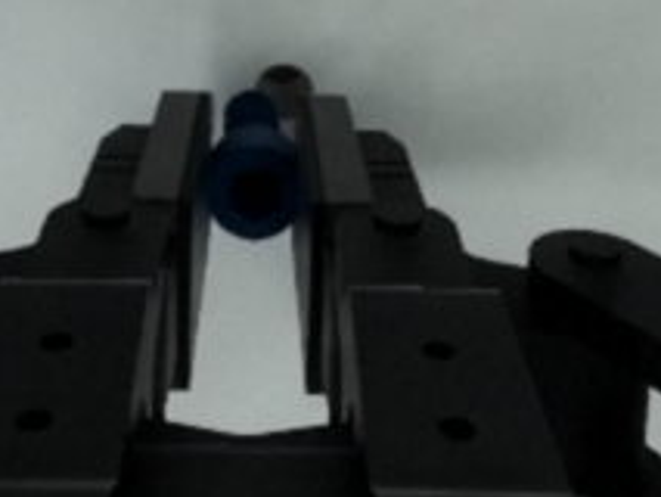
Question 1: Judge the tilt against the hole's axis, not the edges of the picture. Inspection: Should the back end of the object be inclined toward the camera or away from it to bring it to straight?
The back end should be inclined 5° away from the camera.
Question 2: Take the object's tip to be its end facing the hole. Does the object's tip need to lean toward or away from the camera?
It needs to lean toward the camera.
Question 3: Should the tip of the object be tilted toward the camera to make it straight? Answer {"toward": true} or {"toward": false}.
{"toward": true}
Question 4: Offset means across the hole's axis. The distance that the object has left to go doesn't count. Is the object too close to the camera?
No.
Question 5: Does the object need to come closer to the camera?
Yes.
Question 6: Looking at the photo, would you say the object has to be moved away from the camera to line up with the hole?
No
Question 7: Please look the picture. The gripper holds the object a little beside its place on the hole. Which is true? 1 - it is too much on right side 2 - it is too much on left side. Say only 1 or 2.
2
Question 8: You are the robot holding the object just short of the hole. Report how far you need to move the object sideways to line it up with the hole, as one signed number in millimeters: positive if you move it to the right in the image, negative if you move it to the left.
+5.2 mm
